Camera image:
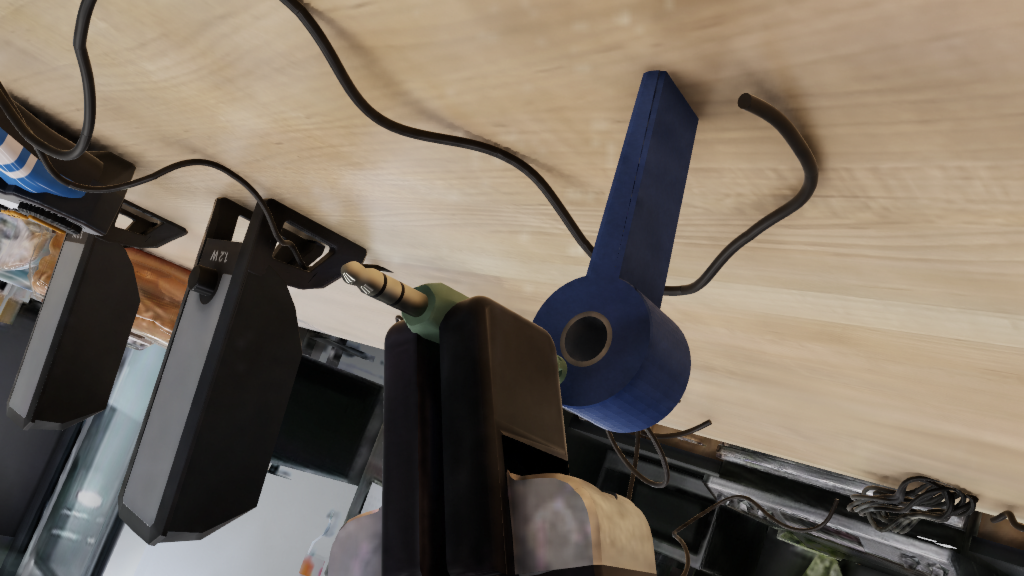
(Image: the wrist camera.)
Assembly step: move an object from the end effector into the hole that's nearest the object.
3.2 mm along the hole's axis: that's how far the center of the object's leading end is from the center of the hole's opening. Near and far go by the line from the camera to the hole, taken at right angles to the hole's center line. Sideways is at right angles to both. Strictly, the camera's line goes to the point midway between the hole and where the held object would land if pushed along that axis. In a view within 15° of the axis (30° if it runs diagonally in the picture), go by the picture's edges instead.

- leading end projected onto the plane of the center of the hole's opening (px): (562, 376)
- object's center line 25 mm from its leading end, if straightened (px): (470, 322)
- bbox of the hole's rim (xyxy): [564, 316, 607, 361]
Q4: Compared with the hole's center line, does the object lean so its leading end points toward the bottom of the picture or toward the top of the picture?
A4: up
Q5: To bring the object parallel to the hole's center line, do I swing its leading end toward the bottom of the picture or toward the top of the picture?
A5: down
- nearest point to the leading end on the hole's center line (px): (577, 332)
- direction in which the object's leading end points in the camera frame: [0.55, 0.33, 0.77]
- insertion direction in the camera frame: [0.53, 0.37, 0.77]
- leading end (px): (553, 371)
